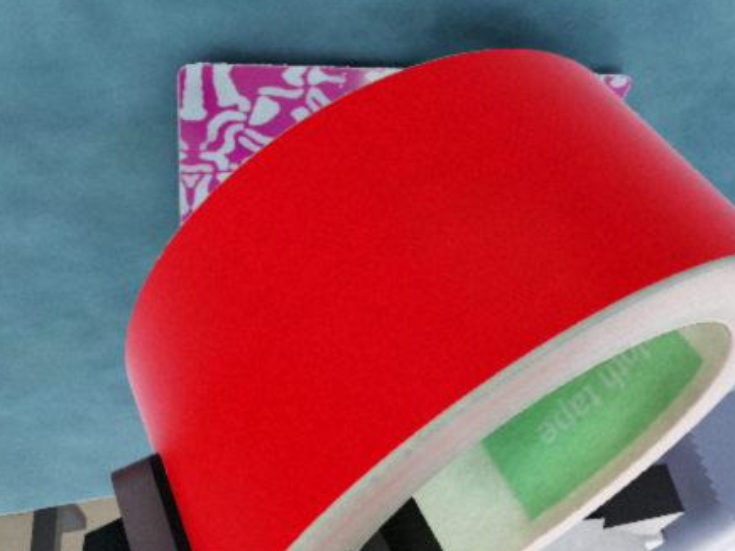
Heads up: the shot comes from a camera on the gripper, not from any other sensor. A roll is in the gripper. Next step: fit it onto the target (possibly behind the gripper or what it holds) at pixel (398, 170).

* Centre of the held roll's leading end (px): (403, 270)
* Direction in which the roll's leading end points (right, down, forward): [-0.50, -0.65, 0.56]
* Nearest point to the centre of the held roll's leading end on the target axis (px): (423, 273)
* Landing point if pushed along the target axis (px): (380, 166)

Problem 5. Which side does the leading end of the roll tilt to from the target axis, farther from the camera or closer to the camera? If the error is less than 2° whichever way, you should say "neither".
neither

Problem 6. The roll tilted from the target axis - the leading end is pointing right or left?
Left

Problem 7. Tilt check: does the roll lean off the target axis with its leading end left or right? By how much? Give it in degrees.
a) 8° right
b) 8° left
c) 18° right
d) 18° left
d

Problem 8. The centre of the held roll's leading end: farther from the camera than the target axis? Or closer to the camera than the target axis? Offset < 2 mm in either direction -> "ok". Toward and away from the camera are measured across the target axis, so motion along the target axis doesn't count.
Closer

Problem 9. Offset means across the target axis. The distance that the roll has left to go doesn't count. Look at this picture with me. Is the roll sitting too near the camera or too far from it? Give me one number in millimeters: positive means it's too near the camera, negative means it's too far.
+2.8 mm

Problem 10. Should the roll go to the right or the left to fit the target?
It should go to the right.

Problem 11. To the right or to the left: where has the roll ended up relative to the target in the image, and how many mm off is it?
To the left, 3.5 mm
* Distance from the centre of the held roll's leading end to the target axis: 4.4 mm
